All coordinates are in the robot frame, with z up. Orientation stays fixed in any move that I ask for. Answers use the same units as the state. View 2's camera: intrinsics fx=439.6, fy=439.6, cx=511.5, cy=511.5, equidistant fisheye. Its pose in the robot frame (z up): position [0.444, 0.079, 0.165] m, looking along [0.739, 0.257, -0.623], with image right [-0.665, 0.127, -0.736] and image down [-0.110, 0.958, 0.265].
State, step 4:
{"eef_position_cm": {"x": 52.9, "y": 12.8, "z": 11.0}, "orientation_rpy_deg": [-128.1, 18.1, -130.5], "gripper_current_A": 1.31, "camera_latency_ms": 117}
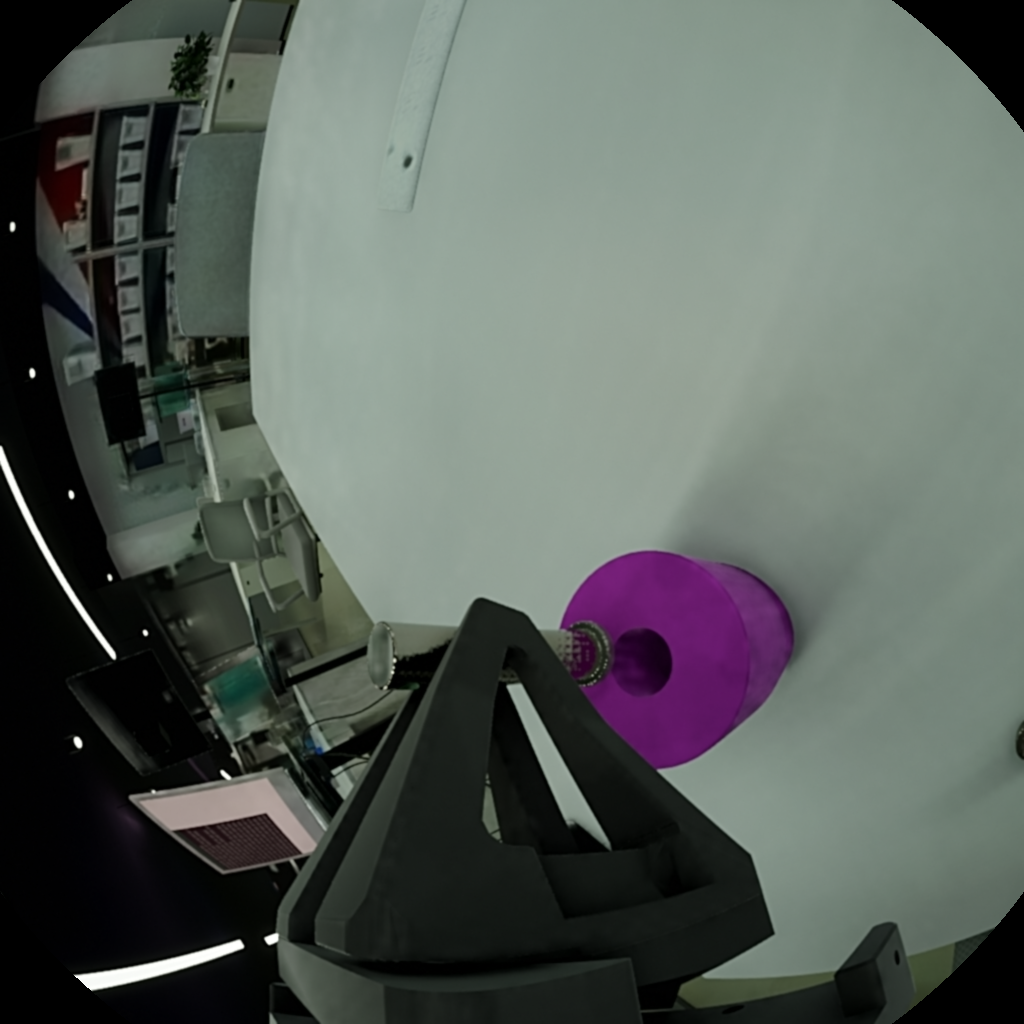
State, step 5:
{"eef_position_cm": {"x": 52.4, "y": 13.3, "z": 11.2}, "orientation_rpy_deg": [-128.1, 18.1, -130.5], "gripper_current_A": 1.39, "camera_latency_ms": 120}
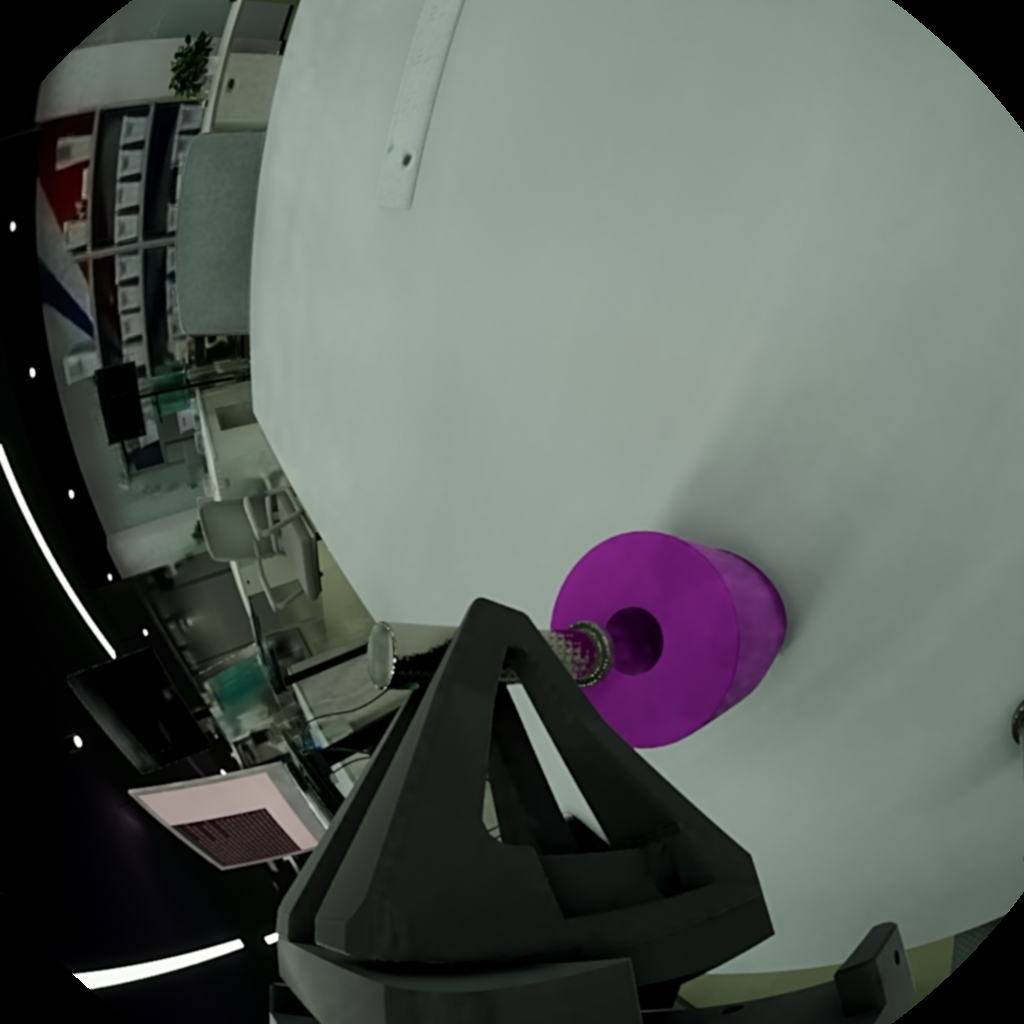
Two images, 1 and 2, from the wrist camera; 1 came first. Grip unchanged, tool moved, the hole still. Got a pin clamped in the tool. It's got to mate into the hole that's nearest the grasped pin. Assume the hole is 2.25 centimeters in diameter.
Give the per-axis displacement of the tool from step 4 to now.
{"x": -0.5, "y": 0.5, "z": 0.2}
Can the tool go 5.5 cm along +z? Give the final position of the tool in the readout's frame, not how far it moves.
{"x": 52.4, "y": 13.3, "z": 16.7}
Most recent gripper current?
1.39 A
